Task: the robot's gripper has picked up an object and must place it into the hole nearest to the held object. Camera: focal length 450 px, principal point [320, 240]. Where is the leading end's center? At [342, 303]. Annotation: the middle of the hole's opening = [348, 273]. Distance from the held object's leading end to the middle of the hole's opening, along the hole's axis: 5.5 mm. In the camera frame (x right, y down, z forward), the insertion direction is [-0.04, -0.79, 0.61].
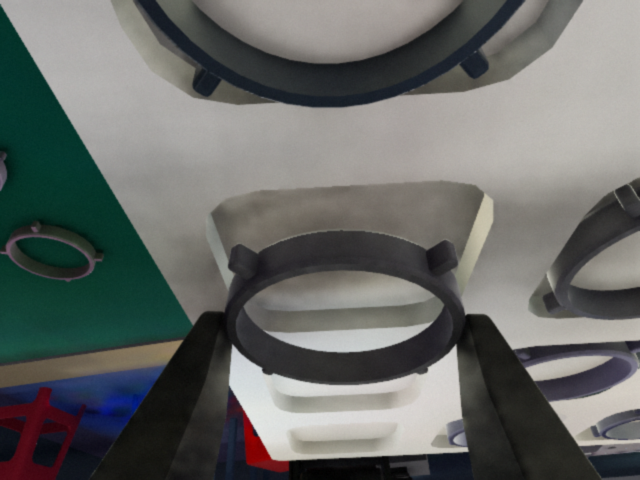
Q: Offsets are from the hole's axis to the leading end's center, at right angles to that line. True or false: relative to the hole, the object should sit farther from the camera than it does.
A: False
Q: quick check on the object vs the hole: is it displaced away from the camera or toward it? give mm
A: away from the camera, 2.9 mm
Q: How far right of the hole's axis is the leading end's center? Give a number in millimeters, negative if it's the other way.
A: -1.7
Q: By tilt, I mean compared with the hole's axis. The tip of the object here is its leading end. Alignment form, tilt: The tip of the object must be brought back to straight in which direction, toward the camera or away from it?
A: The tip must be brought back 4° toward the camera.
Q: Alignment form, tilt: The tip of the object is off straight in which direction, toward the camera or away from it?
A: The tip is off straight by 4° away from the camera.
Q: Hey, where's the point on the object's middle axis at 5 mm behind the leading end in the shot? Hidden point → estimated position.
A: [343, 325]
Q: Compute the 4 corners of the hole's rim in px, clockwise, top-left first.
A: [188, 192], [512, 174], [450, 324], [244, 335]
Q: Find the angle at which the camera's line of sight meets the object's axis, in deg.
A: 56
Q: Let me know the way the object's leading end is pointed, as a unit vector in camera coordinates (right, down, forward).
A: [0.02, -0.75, 0.67]
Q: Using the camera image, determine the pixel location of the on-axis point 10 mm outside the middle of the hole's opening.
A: [352, 316]
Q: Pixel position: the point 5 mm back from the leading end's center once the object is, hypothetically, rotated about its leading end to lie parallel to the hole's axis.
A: [344, 325]
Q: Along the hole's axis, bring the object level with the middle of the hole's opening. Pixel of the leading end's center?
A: [341, 281]
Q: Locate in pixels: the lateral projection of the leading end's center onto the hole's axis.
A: [350, 296]
